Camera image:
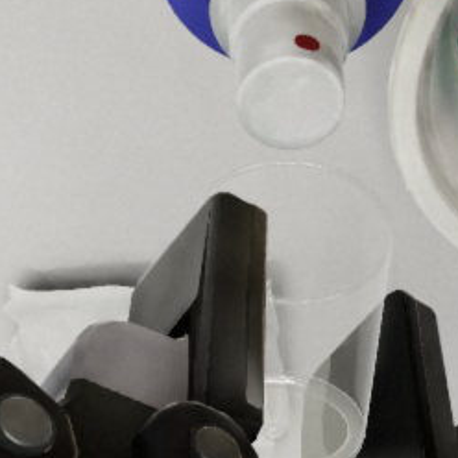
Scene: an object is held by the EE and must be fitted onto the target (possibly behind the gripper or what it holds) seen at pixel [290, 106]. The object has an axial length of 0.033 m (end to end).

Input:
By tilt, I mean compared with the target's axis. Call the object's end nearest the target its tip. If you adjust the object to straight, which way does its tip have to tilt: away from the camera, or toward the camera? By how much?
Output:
Away from the camera, 6 degrees

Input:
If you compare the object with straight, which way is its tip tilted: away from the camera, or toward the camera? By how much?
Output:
Toward the camera, 6 degrees

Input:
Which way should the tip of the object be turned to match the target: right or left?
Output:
Left

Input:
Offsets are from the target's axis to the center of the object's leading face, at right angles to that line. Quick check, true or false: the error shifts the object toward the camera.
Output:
True
